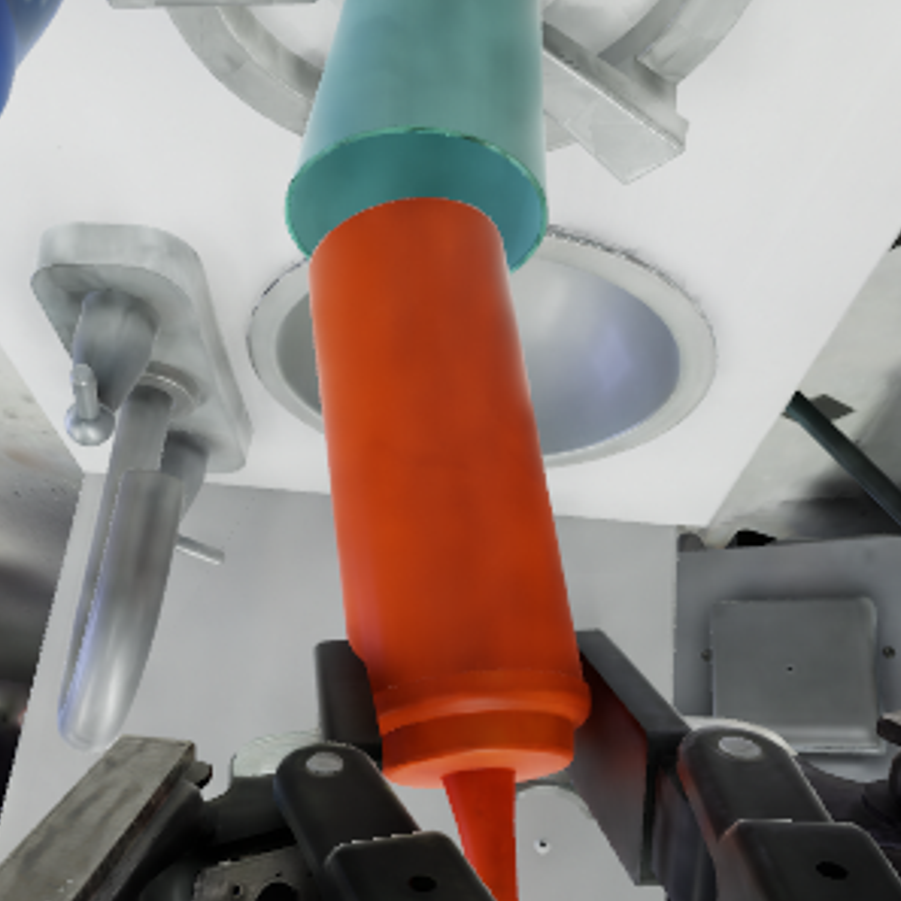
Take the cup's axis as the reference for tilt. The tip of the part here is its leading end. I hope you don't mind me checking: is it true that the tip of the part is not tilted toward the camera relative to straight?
Yes
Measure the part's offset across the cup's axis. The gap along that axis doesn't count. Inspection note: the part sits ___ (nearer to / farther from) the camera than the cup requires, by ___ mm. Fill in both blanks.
Nearer to, 2.9 mm
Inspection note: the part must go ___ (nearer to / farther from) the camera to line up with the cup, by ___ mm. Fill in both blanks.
Farther from, 2.9 mm
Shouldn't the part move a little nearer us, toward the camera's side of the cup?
No
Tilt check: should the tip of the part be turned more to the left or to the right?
right
